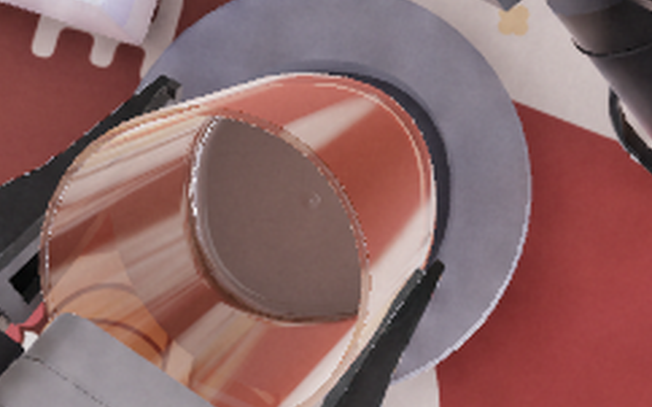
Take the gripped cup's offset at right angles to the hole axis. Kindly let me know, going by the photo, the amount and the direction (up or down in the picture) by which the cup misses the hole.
Down, 4.0 mm
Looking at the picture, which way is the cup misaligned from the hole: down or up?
Down
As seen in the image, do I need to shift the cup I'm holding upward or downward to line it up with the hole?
upward
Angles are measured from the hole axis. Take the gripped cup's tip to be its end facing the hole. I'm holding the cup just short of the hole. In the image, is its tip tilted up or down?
Up
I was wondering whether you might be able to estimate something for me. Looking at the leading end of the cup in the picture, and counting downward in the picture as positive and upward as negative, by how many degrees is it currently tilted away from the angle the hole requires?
-15°
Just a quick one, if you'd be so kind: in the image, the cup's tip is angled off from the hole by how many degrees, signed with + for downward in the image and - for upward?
-15°
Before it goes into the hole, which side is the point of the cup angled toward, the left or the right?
It's angled toward the right.
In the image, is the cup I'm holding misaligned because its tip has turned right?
Yes
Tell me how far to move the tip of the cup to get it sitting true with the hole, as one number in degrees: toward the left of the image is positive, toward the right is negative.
10°
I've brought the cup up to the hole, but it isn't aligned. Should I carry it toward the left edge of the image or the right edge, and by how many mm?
The right edge, 1.3 mm
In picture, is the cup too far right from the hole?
No
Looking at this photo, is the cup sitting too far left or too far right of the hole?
It's sitting too far left.
